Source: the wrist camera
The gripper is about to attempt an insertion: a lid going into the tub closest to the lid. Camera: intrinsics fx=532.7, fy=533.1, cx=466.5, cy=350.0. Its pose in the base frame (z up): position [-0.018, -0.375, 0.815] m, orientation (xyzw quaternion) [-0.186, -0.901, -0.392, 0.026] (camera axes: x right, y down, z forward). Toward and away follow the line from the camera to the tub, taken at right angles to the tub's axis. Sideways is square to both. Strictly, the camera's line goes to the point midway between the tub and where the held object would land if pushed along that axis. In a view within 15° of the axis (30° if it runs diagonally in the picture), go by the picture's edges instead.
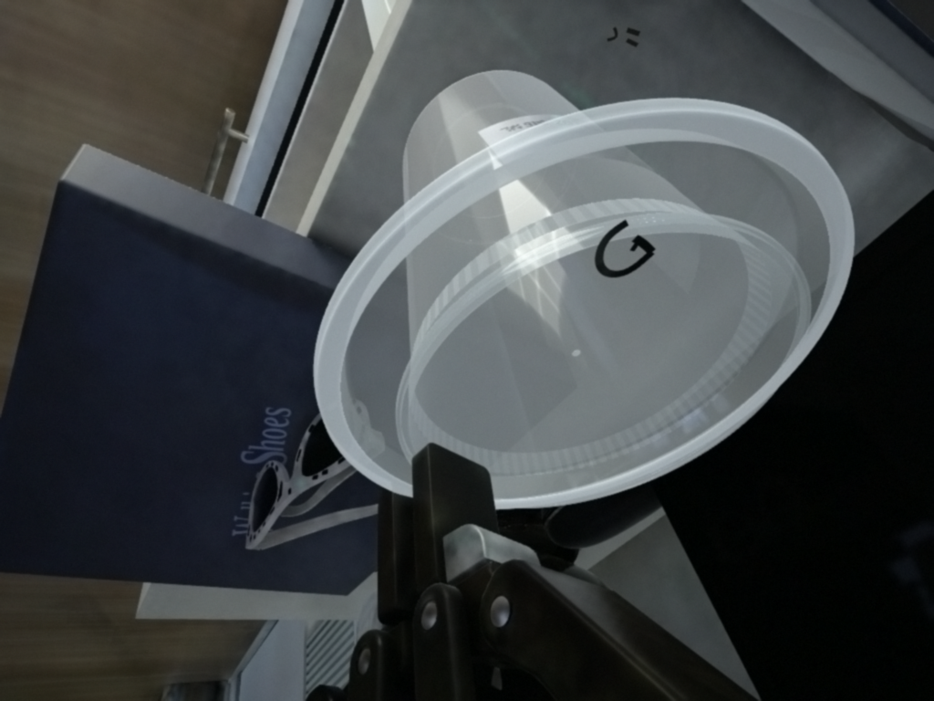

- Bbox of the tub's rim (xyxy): [409, 232, 794, 503]

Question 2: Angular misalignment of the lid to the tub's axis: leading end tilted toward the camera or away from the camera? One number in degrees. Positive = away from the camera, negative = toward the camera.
-2

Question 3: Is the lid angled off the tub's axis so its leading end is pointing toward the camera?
Yes
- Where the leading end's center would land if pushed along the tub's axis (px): [565, 330]
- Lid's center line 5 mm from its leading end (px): [583, 367]

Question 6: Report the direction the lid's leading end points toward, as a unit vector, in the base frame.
[0.00, -0.03, -1.00]
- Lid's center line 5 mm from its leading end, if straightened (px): [583, 367]

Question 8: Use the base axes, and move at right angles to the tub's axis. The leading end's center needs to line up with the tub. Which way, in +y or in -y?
+y

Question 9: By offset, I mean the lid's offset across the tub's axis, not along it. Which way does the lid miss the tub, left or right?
left
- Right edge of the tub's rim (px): [797, 314]

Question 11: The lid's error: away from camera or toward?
Toward the camera.

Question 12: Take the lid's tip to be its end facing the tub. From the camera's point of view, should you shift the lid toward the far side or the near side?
The far side
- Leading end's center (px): [575, 351]
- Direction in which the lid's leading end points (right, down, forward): [-0.20, -0.71, 0.67]

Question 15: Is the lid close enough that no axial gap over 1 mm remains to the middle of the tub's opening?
No

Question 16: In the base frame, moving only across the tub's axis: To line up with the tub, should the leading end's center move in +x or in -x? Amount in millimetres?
-x, 5 mm
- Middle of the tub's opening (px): [602, 400]
